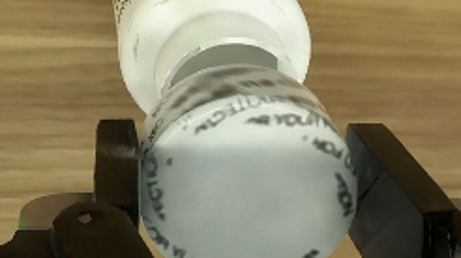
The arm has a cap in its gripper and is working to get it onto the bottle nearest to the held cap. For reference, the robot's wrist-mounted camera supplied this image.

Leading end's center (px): (235, 151)
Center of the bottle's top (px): (231, 100)
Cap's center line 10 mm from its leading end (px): (243, 177)
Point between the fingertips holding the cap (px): (234, 161)
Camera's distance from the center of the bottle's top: 18.9 cm
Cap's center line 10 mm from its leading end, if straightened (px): (244, 182)
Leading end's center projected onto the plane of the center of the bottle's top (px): (220, 105)

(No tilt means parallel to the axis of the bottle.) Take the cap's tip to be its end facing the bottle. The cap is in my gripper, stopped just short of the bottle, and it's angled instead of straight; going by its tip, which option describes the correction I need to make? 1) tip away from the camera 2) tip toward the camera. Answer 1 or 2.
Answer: 2

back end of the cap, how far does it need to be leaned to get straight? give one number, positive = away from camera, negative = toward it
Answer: +6°
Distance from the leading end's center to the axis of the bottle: 2 mm
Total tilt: 6°
